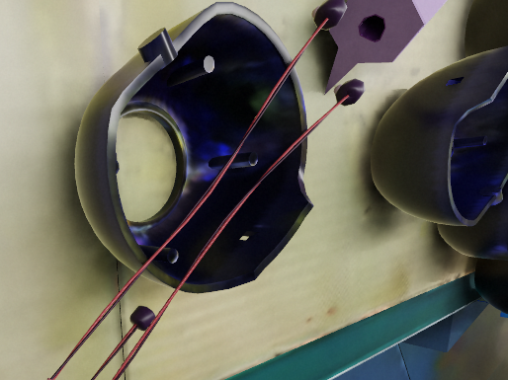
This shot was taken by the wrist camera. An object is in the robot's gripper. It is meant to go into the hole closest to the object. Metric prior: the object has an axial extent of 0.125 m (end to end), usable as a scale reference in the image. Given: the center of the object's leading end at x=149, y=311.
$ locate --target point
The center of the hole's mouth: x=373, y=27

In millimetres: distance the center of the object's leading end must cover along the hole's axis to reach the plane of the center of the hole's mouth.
122.5 mm
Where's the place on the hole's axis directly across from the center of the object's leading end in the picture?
x=132, y=289
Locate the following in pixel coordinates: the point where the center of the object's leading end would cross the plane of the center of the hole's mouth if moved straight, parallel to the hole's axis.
x=382, y=51
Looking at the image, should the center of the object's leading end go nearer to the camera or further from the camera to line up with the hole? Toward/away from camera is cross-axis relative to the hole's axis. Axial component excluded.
Nearer
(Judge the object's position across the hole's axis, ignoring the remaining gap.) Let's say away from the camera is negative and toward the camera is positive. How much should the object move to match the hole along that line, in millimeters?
+4.3 mm
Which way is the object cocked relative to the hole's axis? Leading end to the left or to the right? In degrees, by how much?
Left, 1°
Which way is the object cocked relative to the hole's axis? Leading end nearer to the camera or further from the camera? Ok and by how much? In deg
Nearer, 1°
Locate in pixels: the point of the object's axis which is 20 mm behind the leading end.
x=102, y=365
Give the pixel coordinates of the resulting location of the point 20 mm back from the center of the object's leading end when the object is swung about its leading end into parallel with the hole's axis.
x=101, y=364
